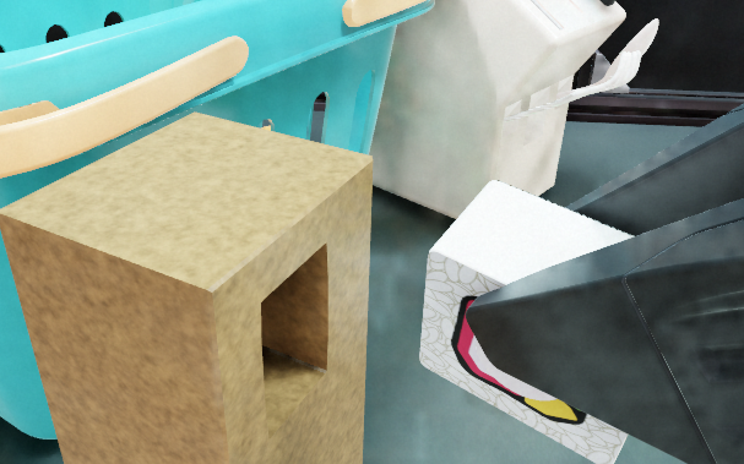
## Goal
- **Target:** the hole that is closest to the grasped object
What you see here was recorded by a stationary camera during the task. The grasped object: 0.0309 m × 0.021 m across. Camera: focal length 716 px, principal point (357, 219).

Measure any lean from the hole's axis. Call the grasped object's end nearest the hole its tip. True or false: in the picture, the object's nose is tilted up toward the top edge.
True
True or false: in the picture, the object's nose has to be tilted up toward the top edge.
False
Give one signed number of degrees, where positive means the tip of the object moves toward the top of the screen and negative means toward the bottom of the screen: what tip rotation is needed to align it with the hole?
-9
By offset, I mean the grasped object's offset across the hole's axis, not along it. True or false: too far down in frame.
False
